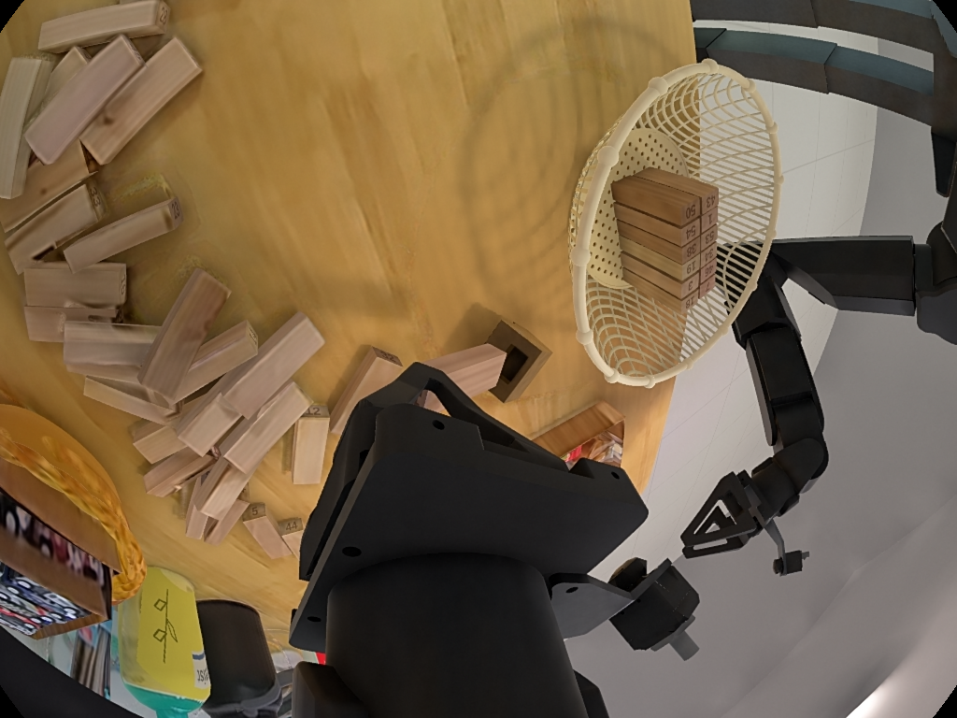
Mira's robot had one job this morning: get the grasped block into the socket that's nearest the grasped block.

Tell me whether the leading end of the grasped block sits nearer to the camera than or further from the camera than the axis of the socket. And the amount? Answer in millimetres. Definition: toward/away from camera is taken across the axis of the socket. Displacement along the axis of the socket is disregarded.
0.5 mm nearer
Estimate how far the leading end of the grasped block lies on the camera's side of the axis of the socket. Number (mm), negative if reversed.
+0.5
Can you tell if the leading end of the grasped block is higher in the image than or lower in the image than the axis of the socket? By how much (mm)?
0.0 mm
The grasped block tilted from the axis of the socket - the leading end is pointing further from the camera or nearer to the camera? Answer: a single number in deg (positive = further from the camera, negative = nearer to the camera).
-12
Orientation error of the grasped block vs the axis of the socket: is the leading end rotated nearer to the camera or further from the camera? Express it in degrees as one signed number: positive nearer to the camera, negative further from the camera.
+12
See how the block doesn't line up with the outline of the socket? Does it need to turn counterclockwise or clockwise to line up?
clockwise
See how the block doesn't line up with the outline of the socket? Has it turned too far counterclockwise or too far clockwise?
counterclockwise
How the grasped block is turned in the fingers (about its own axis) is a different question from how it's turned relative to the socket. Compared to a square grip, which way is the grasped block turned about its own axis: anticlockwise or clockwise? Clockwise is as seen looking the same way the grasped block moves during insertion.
Anticlockwise
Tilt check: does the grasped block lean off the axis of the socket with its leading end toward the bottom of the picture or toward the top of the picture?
Up
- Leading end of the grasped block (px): (492, 364)
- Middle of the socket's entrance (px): (509, 364)
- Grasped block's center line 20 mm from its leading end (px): (472, 372)
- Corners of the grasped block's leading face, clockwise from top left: (488, 343), (507, 353), (496, 386), (477, 375)
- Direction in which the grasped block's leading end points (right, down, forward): [0.55, -0.18, 0.82]
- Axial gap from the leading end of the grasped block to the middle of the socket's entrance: 35.4 mm
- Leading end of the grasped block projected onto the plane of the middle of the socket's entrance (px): (510, 364)
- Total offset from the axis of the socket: 0.6 mm
